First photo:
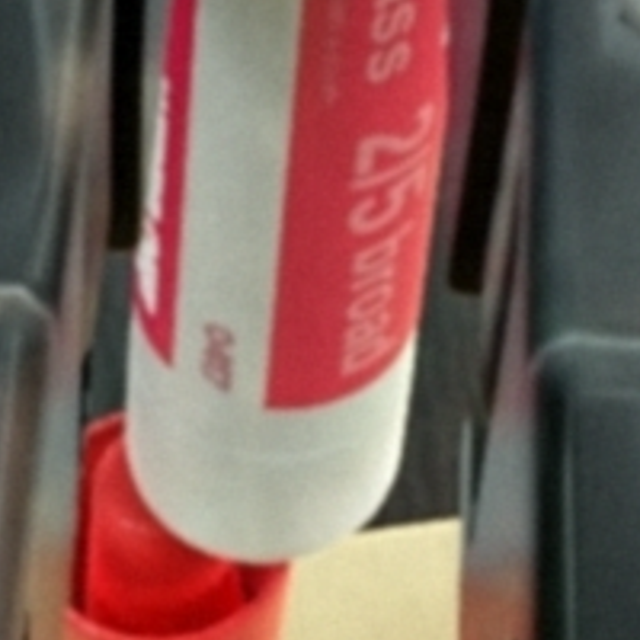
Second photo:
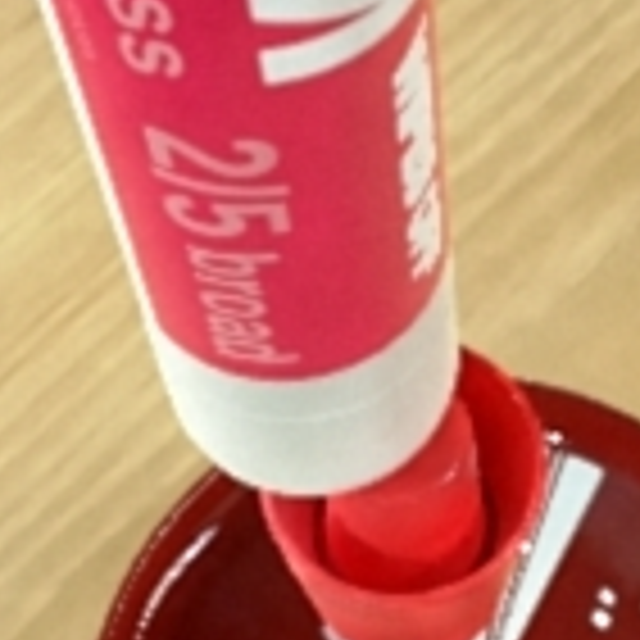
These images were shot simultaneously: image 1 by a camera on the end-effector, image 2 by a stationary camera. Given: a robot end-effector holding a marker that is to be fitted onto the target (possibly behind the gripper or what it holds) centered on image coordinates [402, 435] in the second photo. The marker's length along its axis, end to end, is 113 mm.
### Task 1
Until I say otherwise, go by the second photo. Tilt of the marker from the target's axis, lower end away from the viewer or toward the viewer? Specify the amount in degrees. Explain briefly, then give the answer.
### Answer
Lower end at [314, 364]
30 mm back along its center line: [265, 117]
If it were straight, that would be at [277, 143]
The difference has a component of 28.1 px away from the viewer
At about 17.57 px/mm, that's 28.1 / 17.57 = 1.6 mm
Its back end leans asin(1.6 / 30) = 3° that way, so its lower end points toward the viewer
Answer: 3° toward

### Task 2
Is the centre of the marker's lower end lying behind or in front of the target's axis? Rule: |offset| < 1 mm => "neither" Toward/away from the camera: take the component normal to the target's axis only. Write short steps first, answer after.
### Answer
The second photo: lower end at [314, 364], target at [402, 435]
The first photo: lower end at [262, 448], target at [159, 476]
Let g be the gap along the axis, d the offset away from the second photo's camera, and s the offset to the right in the second photo
s ≈ -5.0 mm
In the second photo it looks 4.8 mm out along the axis: 0.34 g + 0.94 d + 0.05 s = 4.8
In the first photo it looks 1.4 mm out along the axis: 0.57 g - 0.53 d - 0.63 s = 1.4
Solving: g = 1.4 mm, d = 4.9 mm
Answer: behind

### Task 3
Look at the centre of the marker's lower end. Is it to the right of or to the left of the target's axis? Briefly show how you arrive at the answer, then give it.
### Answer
Lower end at [314, 364], target at [402, 435]
Gap along the axis ≈ 1.6 mm
Pushed straight on, it lands at [315, 373]
Its miss has a component of 78.9 px to the left
Scale that way ≈ 15.78 px/mm
Offset = 78.9 / 15.78 = 5.0 mm
Answer: left
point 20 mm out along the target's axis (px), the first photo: [152, 291]
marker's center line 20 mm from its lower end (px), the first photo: [279, 266]
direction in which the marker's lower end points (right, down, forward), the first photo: [-0.10, 0.71, 0.69]
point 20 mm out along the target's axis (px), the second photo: [394, 311]
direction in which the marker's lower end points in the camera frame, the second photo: [0.04, 0.48, 0.88]
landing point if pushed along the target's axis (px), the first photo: [262, 462]

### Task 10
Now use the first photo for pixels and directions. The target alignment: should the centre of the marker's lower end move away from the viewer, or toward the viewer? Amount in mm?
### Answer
0.9 mm toward

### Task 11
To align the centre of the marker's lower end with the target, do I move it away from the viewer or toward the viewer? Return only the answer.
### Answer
toward

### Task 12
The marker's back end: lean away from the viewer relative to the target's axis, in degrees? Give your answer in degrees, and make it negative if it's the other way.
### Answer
-1
